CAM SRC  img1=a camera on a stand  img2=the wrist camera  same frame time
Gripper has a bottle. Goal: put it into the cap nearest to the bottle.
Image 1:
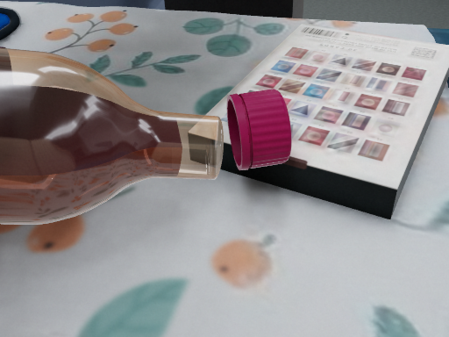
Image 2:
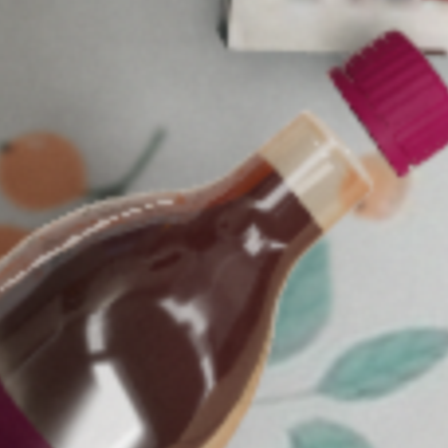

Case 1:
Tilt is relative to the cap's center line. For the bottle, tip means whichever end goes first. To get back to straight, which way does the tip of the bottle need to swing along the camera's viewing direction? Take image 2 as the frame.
Toward the camera
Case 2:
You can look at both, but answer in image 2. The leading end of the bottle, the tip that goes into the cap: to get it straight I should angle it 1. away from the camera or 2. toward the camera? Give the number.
2
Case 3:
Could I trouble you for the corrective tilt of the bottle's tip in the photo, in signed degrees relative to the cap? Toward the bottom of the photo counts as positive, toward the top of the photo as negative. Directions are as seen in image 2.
+7°
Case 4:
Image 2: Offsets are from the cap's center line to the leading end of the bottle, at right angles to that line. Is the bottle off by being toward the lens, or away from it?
Away from the lens, 5 mm.
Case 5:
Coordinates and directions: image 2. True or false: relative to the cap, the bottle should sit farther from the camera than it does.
False
